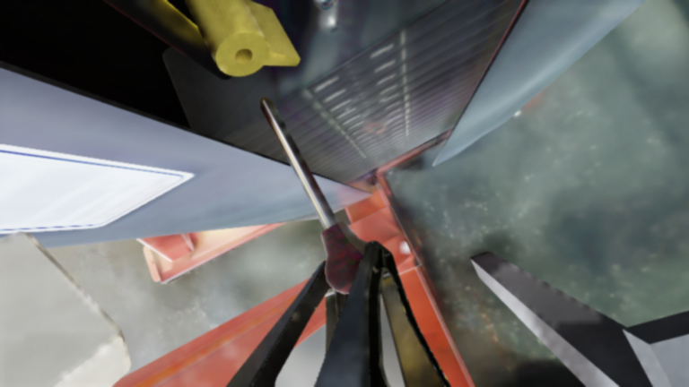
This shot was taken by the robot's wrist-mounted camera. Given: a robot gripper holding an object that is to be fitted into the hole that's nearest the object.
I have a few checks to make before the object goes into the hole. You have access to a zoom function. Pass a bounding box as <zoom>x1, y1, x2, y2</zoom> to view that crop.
<zoom>190, 0, 330, 140</zoom>
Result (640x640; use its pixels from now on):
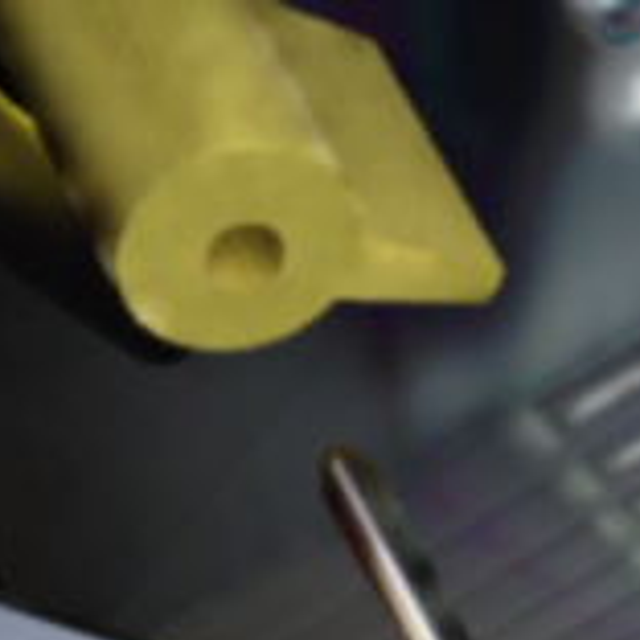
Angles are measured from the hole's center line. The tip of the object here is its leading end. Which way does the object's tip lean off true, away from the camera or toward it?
Away
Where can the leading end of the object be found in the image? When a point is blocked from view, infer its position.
[336, 456]
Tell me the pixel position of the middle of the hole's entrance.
[245, 257]
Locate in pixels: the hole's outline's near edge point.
[229, 227]
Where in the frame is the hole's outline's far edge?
[259, 285]
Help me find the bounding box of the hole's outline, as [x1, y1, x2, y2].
[203, 223, 285, 290]
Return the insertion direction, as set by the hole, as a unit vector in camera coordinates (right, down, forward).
[-0.47, -0.87, 0.16]
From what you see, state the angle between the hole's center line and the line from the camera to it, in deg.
49 deg
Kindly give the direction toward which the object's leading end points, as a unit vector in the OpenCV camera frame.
[-0.48, -0.83, 0.28]
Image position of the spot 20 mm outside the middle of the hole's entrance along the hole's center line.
[307, 376]
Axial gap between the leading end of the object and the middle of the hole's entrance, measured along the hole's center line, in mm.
31.6 mm
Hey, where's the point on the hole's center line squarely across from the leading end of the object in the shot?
[345, 447]
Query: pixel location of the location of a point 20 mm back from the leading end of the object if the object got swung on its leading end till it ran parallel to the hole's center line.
[402, 582]
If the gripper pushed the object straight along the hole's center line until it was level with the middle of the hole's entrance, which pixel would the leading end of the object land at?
[236, 266]
